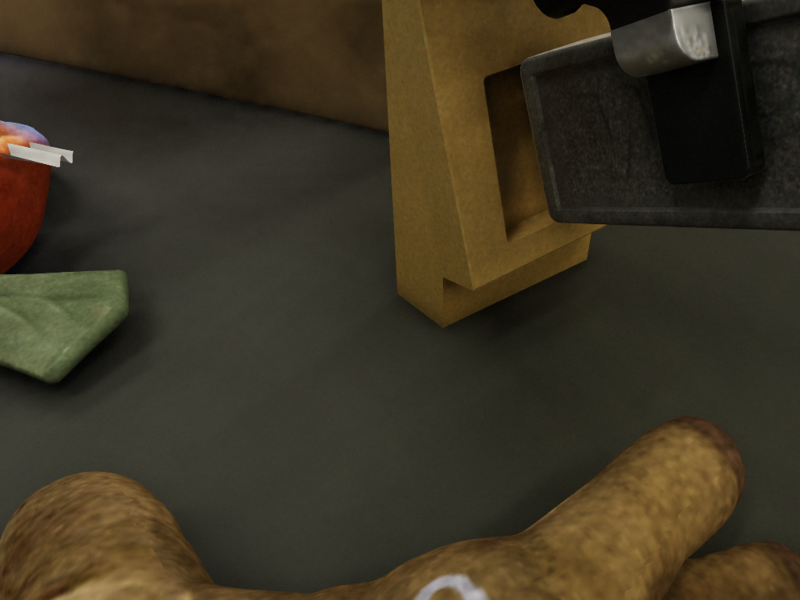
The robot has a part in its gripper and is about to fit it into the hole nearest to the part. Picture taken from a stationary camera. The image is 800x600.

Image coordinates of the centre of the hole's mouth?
(535,149)

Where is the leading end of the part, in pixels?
(564,132)

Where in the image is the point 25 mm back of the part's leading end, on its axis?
(628,125)

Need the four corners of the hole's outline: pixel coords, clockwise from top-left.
(480,78), (564,49), (582,209), (507,244)

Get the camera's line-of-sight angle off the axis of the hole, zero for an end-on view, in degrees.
41.5

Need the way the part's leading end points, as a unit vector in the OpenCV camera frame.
[-0.53, -0.13, 0.84]

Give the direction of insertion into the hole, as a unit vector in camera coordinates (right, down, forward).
[-0.50, -0.28, 0.82]

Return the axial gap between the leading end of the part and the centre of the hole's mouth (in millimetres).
8.4

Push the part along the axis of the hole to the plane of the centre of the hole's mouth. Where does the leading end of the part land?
(546,130)

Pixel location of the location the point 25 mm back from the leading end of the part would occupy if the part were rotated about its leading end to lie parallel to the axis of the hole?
(625,138)

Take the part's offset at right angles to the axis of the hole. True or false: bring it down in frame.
True

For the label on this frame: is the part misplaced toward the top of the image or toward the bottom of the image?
Top

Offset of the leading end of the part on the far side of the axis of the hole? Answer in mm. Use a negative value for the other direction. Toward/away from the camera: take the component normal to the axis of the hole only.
3.4

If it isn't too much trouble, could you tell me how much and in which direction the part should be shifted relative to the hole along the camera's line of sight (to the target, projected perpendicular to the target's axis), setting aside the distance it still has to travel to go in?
3.4 mm toward the camera

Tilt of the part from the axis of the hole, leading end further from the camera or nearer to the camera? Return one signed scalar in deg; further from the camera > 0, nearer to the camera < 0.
-1.0

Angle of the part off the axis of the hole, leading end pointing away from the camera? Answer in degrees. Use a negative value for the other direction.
-1.0

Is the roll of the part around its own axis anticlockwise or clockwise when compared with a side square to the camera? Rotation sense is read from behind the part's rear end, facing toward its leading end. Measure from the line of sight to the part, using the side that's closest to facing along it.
Anticlockwise
